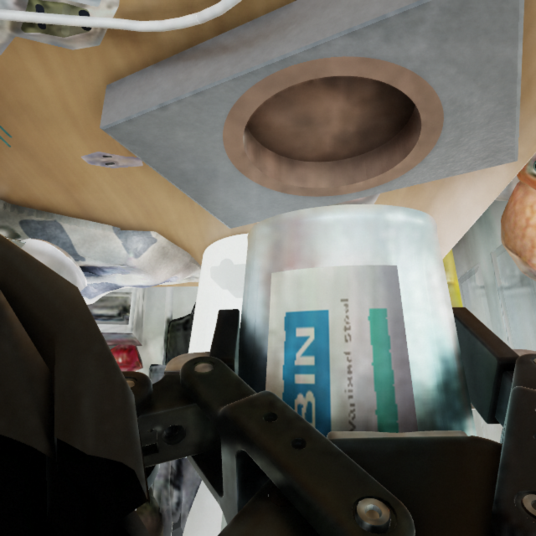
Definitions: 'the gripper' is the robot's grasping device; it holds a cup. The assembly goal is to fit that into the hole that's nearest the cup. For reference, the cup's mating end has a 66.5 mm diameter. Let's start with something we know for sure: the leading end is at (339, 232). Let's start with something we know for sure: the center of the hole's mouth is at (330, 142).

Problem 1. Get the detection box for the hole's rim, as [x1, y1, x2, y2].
[243, 76, 420, 187]

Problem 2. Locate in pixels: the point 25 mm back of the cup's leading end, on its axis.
(342, 303)

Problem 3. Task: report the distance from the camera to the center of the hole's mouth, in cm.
18.2 cm

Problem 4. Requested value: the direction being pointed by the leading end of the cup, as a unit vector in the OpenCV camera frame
[-0.02, -0.98, 0.18]

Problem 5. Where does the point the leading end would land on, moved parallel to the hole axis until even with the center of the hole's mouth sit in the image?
(332, 140)

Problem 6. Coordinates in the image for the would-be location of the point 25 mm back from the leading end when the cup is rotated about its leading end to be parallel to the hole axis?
(344, 300)

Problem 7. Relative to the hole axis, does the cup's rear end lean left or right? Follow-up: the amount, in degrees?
1.2° left

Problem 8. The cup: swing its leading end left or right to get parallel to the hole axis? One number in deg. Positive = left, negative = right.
1.2

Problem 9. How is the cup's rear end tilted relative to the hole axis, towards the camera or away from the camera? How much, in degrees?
11.3° away

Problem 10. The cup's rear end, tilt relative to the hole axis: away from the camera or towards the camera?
away

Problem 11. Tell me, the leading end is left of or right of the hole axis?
right

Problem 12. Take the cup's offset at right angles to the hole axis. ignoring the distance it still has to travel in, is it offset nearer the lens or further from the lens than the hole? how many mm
nearer the lens, 1 mm

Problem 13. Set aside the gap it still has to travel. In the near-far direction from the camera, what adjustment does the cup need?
Move it farther from the camera.
